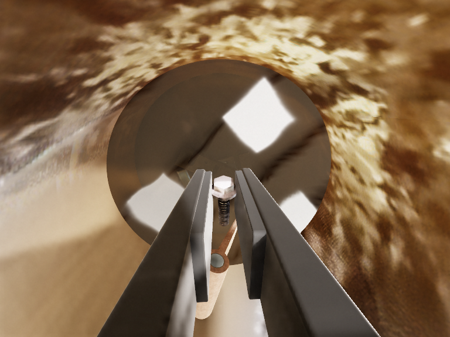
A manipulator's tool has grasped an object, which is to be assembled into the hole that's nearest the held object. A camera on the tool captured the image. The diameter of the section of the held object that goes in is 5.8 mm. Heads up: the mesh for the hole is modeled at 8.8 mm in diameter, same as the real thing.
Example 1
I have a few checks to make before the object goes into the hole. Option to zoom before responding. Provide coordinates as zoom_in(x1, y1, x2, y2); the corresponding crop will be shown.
zoom_in(140, 160, 290, 310)
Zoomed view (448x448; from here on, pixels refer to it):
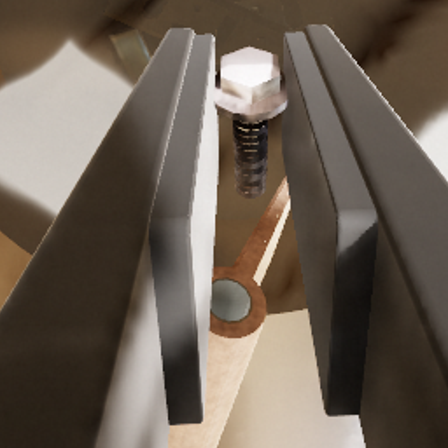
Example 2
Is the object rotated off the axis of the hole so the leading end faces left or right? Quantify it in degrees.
11.4° right
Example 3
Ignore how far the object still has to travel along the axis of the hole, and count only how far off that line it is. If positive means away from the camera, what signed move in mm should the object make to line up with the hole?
-2 mm
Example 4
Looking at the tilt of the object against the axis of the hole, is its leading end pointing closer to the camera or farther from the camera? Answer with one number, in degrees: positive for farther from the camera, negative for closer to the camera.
15.7
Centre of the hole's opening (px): (228, 299)
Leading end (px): (250, 188)
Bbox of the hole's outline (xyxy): [206, 279, 250, 321]
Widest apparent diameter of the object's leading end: 32 px
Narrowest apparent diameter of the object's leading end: 26 px
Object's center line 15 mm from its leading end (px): (250, 127)
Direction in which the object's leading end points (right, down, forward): [0.00, 0.84, 0.54]
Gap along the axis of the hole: 25 mm
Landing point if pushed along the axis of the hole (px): (218, 286)
